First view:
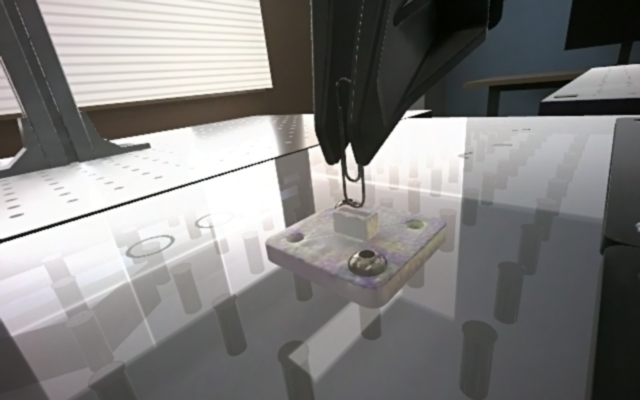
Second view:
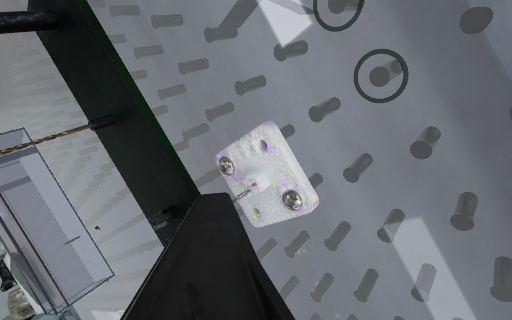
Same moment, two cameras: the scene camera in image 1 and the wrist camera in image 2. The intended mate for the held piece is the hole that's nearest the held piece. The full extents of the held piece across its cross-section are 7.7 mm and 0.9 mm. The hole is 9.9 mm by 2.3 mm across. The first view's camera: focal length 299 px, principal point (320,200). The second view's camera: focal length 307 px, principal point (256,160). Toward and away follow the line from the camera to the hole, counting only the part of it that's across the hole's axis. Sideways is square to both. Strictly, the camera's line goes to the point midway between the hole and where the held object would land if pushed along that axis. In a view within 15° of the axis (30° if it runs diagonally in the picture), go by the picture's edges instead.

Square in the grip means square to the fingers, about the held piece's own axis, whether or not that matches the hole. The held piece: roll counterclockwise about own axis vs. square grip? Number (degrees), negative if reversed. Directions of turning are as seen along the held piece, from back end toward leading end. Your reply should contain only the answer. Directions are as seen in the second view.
-17

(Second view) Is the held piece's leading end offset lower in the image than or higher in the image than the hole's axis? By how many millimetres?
lower, 1 mm

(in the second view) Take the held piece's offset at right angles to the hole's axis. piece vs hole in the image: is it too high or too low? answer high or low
low
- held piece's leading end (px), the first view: (355,208)
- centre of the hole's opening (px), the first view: (354,211)
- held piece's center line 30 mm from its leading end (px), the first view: (346,98)
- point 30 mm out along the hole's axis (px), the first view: (346,101)
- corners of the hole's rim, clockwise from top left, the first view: (338,209), (343,207), (370,213), (366,216)
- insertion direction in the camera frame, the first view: [0.11, 0.93, 0.35]
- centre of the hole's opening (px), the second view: (249,188)
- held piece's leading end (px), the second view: (249,190)
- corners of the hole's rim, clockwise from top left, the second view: (241,188), (255,182), (258,187), (243,193)
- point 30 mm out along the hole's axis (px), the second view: (195,226)
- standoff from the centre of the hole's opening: 1 mm
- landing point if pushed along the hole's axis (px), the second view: (250,189)
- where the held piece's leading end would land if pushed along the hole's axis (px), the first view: (355,210)
